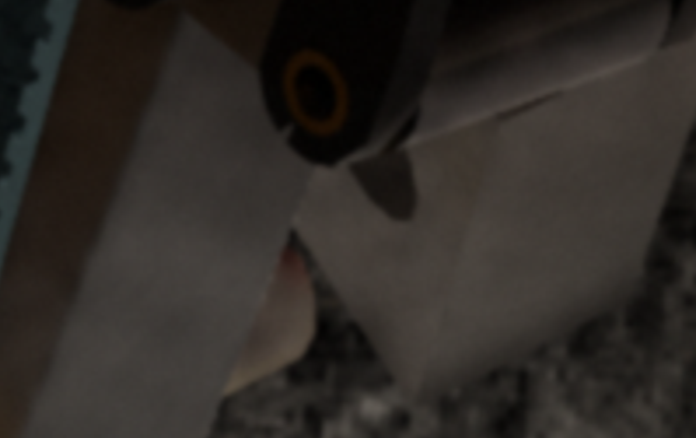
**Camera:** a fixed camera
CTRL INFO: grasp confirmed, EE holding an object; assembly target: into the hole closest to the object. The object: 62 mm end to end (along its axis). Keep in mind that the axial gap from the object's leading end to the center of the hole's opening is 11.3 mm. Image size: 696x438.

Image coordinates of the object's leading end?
(272, 282)
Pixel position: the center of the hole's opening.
(369, 143)
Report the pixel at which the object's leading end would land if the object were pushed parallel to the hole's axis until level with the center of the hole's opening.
(390, 223)
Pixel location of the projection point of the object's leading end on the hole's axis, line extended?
(250, 201)
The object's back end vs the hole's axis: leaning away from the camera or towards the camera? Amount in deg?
towards, 16°
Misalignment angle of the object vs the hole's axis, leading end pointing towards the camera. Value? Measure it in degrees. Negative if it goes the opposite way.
-16
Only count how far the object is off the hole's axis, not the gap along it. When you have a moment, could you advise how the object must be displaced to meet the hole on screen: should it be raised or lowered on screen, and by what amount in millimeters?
Raised, 7 mm
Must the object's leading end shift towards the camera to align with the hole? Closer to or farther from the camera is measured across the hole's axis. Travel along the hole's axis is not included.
yes
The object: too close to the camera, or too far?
Too far
